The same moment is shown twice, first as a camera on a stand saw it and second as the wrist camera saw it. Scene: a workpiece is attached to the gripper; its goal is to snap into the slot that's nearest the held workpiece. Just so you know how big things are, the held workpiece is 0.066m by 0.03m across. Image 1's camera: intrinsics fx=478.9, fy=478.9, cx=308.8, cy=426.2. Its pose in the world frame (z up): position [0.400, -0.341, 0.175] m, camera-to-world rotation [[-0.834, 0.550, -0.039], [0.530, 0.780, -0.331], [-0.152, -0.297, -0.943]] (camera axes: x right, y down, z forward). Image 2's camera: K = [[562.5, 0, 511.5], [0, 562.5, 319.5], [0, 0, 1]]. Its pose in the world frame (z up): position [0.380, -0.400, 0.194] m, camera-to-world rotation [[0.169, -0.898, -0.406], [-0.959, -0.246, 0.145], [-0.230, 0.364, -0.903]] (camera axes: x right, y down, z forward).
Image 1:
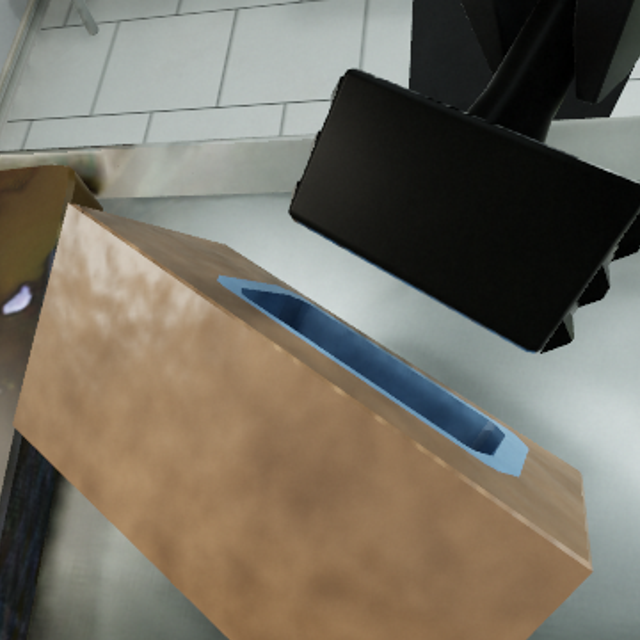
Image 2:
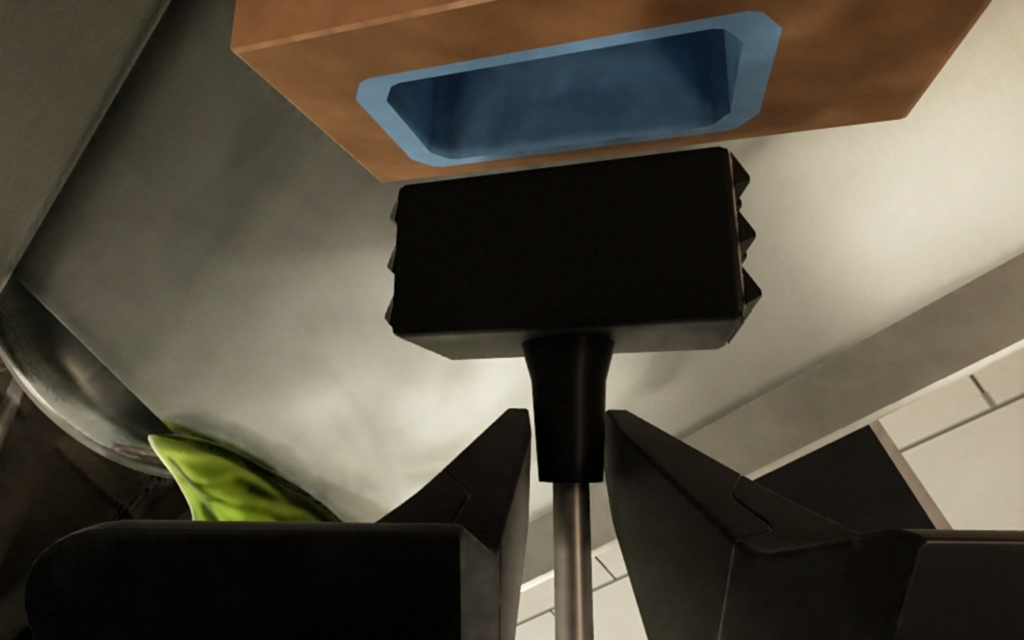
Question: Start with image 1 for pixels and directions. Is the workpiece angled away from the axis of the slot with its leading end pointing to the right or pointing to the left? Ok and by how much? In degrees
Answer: Right, 1°
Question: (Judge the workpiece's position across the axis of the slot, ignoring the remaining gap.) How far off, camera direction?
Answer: 2 mm too far from the camera.
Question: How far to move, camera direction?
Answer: 2 mm toward the camera.
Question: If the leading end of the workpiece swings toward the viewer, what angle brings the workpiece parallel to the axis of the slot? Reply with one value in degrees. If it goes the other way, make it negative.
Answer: 1
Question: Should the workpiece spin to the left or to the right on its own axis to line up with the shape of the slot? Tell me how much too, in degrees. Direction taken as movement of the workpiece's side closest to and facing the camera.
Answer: Right, 1°
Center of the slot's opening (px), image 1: x=372, y=361
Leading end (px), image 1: x=418, y=285
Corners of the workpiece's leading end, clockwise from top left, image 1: x=280, y=214, x=339, y=237, x=549, y=353, x=538, y=360
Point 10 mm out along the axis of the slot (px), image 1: x=394, y=323
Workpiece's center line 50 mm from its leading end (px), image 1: x=561, y=28
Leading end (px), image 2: x=564, y=197
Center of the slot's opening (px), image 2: x=560, y=106
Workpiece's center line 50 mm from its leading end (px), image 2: x=570, y=452
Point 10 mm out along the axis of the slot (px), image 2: x=561, y=151
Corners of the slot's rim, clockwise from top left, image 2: x=374, y=87, x=746, y=22, x=728, y=124, x=438, y=161
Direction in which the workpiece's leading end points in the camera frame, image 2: [0.00, -0.97, 0.22]
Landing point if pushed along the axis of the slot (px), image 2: x=563, y=111
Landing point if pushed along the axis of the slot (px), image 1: x=374, y=360
